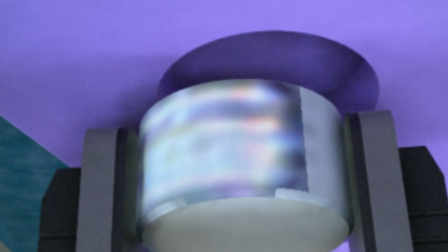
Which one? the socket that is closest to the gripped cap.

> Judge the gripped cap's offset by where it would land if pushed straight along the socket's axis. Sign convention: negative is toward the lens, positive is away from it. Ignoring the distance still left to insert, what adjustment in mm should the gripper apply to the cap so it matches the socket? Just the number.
-3.9
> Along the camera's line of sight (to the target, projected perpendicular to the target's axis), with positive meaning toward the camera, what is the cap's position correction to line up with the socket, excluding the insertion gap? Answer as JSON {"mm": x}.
{"mm": 3.9}
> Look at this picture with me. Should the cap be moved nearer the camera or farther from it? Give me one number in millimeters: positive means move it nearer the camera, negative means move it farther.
+3.9 mm
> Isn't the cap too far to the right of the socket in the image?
No
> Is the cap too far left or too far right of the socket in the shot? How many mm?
Left, 4.7 mm
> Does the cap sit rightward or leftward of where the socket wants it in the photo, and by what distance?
Leftward, 4.7 mm
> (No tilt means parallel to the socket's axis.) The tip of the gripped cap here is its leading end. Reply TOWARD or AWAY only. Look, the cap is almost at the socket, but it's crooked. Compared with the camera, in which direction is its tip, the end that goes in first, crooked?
TOWARD
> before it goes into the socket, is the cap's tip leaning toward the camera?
yes
